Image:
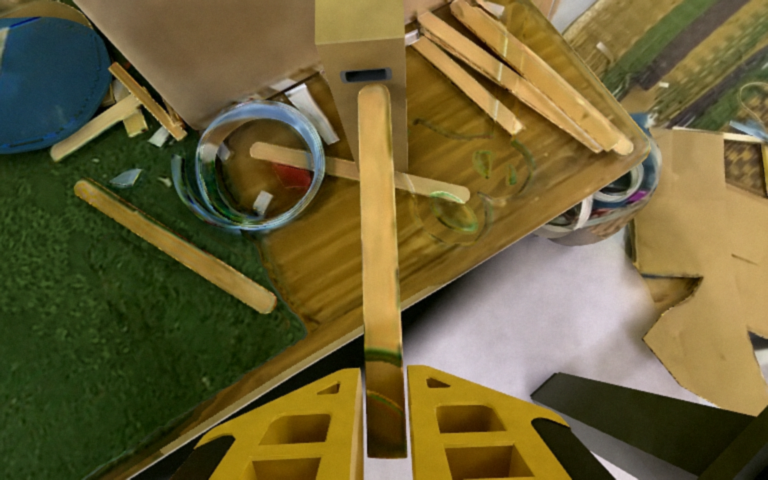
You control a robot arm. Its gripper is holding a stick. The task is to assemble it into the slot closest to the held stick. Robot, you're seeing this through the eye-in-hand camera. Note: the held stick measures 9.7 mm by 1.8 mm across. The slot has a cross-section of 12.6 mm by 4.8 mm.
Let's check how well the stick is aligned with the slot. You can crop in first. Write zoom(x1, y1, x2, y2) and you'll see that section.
zoom(310, 50, 460, 200)
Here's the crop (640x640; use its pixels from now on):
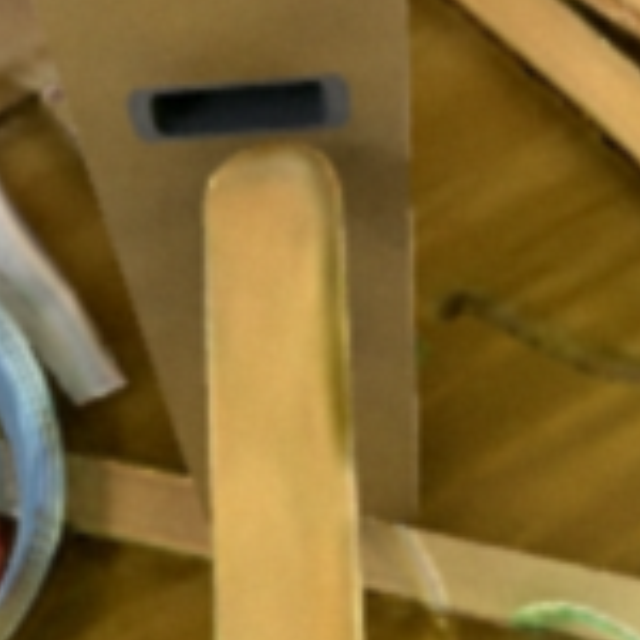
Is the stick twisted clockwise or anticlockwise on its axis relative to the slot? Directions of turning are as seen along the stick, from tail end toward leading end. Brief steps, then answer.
Across its leading end, its midline runs from (221, 153) to (319, 139)
Matched to the slot, that would run from (221, 150) to (320, 142)
So it's rolled about 6° anticlockwise
Answer: Anticlockwise
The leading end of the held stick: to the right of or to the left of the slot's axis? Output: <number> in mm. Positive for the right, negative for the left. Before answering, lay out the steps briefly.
Leading end at (270, 146), slot at (239, 109)
Gap along the axis ≈ 3.5 mm
Pushed straight in, it lands at (269, 103)
Its miss has a component of 29.7 px to the right
Scale that way ≈ 14.05 px/mm
Offset = 29.7 / 14.05 = 2.1 mm
Answer: 2.1
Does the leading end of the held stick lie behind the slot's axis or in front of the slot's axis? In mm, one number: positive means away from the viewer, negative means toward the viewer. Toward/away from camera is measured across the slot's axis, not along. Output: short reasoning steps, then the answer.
Leading end at (270, 146), slot at (239, 109)
Gap along the axis ≈ 3.5 mm
Pushed straight in, it lands at (269, 103)
Its miss has a component of 5.1 px toward the viewer
Scale that way ≈ 9.25 px/mm
Offset = 5.1 / 9.25 = 0.6 mm
Answer: -0.6
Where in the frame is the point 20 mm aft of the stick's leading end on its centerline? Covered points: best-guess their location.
(280, 405)
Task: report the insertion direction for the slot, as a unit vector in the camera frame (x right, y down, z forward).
[-0.03, -0.97, 0.24]
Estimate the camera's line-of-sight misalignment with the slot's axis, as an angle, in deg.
53
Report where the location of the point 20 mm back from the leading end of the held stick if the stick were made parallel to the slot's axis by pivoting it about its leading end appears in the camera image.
(278, 404)
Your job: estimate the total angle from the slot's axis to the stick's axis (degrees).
0
